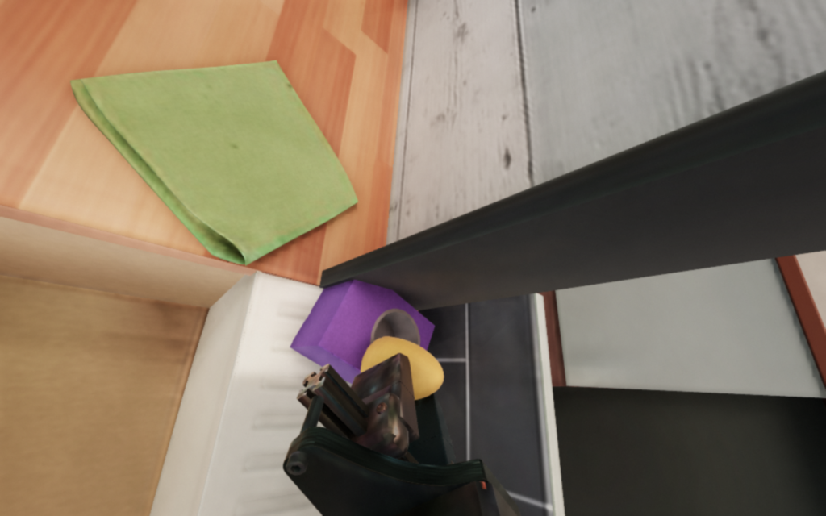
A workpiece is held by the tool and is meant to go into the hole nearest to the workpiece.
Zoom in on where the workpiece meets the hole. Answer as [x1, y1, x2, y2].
[310, 280, 510, 480]
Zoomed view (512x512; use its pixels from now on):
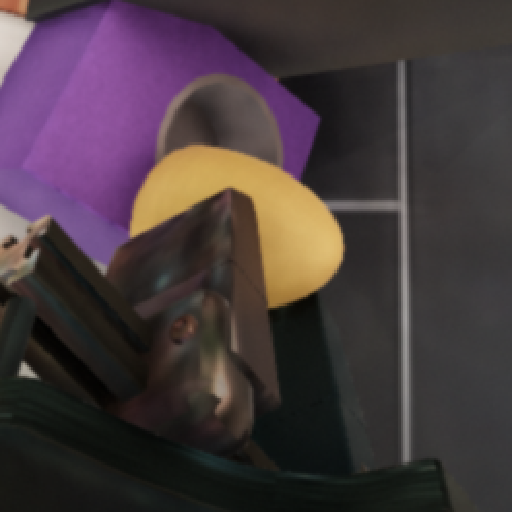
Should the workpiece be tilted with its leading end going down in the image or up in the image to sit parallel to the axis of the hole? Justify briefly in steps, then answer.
Leading end at (192, 221)
30 mm back along its center line: (286, 241)
If it were straight, that would be at (291, 224)
The difference has a component of 17.1 px down in the image
At about 5.58 px/mm, that's 17.1 / 5.58 = 3.1 mm
Its tail end leans asin(3.1 / 30) = 6° that way, so its leading end points up in the image
Answer: Down
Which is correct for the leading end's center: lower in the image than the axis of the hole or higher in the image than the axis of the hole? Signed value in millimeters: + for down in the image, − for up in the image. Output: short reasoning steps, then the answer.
Leading end at (192, 221), hole at (223, 158)
Gap along the axis ≈ 3.4 mm
Pushed straight in, it lands at (183, 221)
Its miss has a component of 62.3 px down in the image
Scale that way ≈ 4.59 px/mm
Offset = 62.3 / 4.59 = 13.6 mm
Answer: 13.6
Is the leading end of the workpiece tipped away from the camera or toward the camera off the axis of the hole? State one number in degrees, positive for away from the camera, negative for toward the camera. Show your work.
If it were straight, the workpiece would be seen about 39° from end-on
It's seen about 37° from end-on
Its tail end leans 39 - 37 = 2° toward the camera, so its leading end points away from the camera
Answer: 2
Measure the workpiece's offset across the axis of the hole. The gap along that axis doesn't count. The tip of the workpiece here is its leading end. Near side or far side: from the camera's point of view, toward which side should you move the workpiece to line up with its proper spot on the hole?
Far side
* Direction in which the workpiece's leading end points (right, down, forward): [-0.66, 0.13, 0.74]
